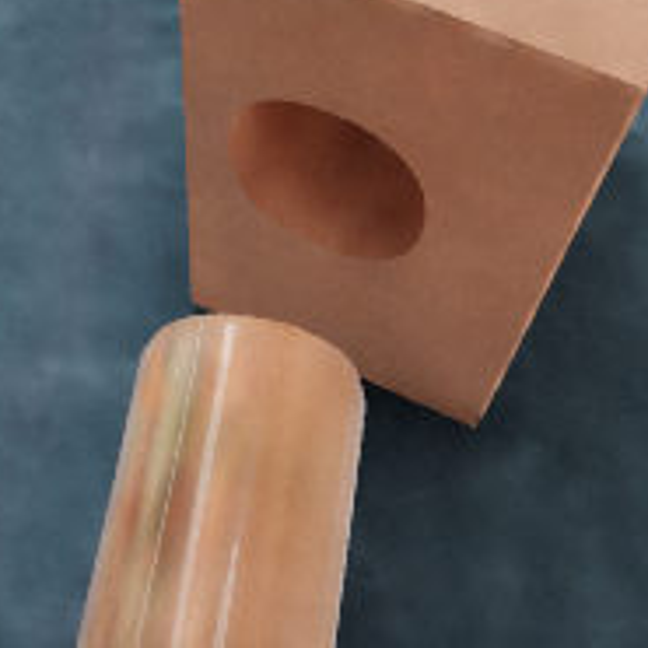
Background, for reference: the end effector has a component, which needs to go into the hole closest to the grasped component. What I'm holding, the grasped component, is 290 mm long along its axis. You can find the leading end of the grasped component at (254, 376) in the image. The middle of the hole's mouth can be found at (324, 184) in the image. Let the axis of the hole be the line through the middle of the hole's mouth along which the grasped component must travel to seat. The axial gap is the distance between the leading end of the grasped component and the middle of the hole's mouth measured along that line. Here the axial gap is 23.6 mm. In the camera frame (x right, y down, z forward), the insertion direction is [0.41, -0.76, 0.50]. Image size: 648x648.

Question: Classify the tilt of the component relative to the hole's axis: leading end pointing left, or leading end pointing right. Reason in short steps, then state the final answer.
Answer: Leading end at (254, 376)
20 mm back along its center line: (215, 594)
If it were straight, that would be at (159, 580)
The difference has a component of 56.1 px right
At about 11.72 px/mm, that's 56.1 / 11.72 = 4.8 mm
Its rear end leans asin(4.8 / 20) = 14° that way, so its leading end points left
=> left
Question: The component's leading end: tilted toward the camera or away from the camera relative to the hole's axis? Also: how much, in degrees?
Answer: away, 6 degrees
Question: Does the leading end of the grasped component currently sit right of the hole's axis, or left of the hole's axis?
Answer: right
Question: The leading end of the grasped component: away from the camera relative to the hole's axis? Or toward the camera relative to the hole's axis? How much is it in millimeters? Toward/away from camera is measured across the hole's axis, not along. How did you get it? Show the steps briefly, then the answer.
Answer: Leading end at (254, 376), hole at (324, 184)
Gap along the axis ≈ 23.6 mm
Pushed straight in, it lands at (350, 172)
Its miss has a component of 22.8 px toward the camera
Scale that way ≈ 4.23 px/mm
Offset = 22.8 / 4.23 = 5.4 mm
=> toward, 5.4 mm
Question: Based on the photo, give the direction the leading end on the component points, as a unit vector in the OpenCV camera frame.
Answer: [0.17, -0.78, 0.60]
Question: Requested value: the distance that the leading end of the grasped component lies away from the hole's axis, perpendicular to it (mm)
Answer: 5.7 mm
